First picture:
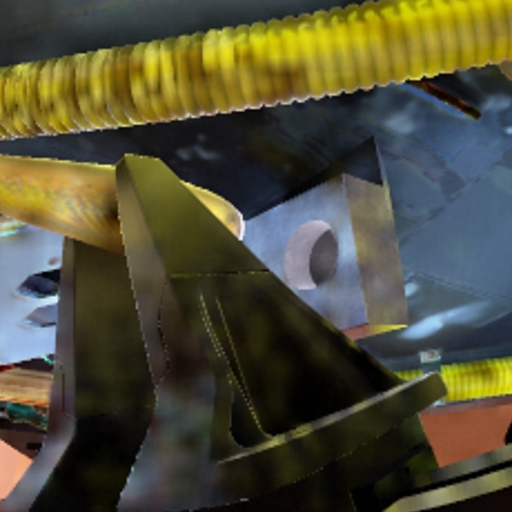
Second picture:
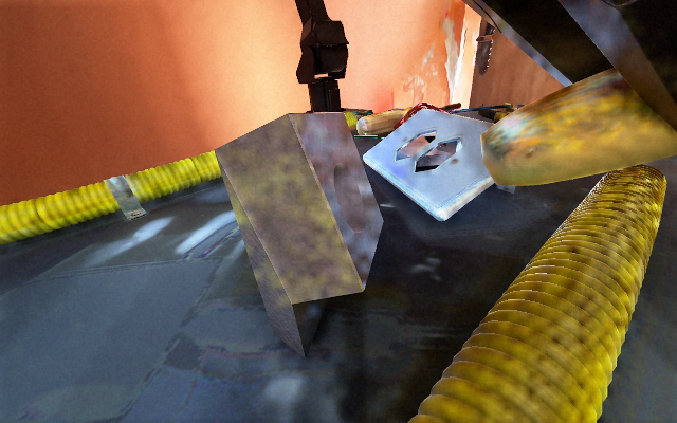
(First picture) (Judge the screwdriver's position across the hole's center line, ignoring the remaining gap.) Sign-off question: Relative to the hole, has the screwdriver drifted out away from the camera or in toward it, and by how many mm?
In toward the camera, 2.8 mm
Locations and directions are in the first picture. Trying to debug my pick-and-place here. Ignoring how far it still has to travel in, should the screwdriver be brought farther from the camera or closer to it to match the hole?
Farther
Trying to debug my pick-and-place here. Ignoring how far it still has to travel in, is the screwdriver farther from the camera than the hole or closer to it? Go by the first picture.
Closer
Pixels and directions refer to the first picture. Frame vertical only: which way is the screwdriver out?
Toward the top
